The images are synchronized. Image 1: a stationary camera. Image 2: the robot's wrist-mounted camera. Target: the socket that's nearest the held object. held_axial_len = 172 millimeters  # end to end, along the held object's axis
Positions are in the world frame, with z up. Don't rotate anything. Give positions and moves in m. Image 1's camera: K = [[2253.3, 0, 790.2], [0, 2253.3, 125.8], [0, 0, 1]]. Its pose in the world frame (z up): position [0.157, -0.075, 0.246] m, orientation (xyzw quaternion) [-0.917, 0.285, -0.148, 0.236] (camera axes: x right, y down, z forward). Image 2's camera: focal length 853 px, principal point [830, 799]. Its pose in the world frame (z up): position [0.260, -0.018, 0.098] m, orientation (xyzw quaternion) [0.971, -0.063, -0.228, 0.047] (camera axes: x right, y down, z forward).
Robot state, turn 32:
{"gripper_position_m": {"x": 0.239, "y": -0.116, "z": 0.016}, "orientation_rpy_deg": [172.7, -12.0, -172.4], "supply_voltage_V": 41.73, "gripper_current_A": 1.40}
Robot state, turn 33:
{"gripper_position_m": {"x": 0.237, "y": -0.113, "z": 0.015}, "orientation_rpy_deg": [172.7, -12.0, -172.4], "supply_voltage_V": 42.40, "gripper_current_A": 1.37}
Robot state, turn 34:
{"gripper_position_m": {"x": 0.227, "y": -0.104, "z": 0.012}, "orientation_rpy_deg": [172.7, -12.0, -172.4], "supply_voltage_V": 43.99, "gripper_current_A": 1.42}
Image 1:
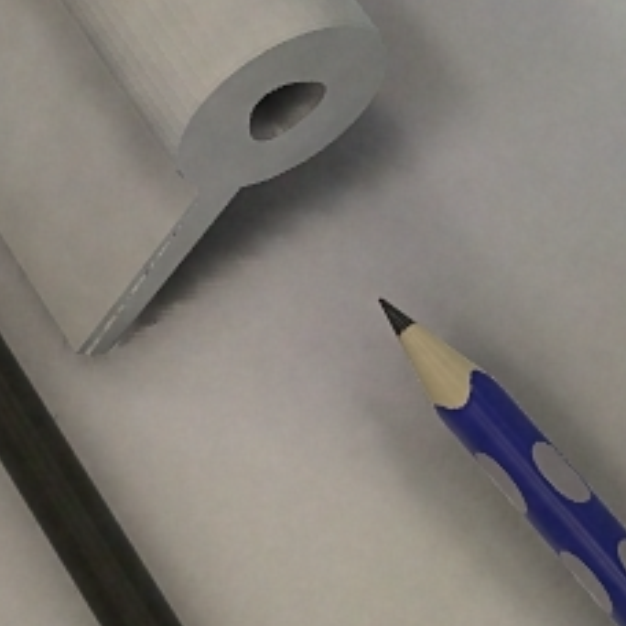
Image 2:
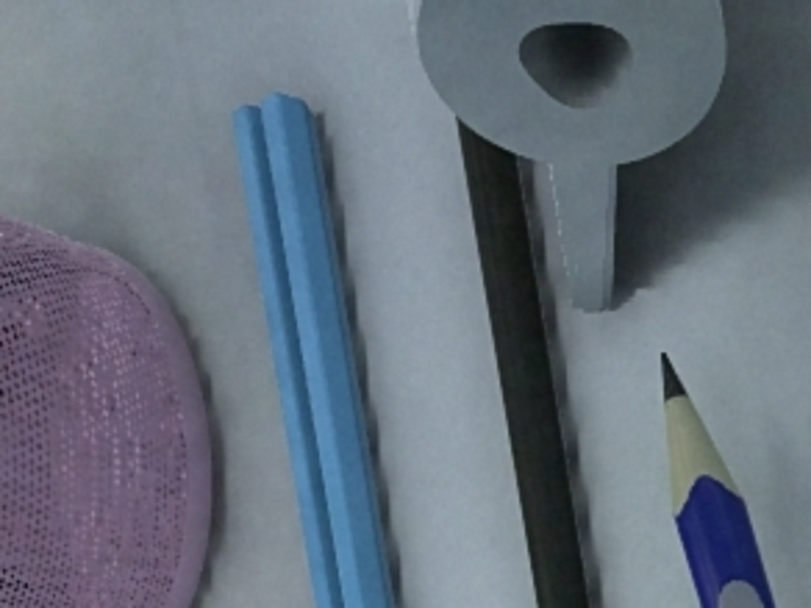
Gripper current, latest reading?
1.42 A

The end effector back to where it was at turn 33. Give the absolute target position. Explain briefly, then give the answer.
Now at {"x": 0.227, "y": -0.104, "z": 0.012}
Move by {"x": 0.010, "y": -0.009, "z": 0.003}
x: 0.227 + 0.010 = 0.237
y: -0.104 - 0.009 = -0.113
z: 0.012 + 0.003 = 0.015
Answer: {"x": 0.237, "y": -0.113, "z": 0.015}

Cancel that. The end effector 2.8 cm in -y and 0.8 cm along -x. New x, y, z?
{"x": 0.219, "y": -0.132, "z": 0.012}
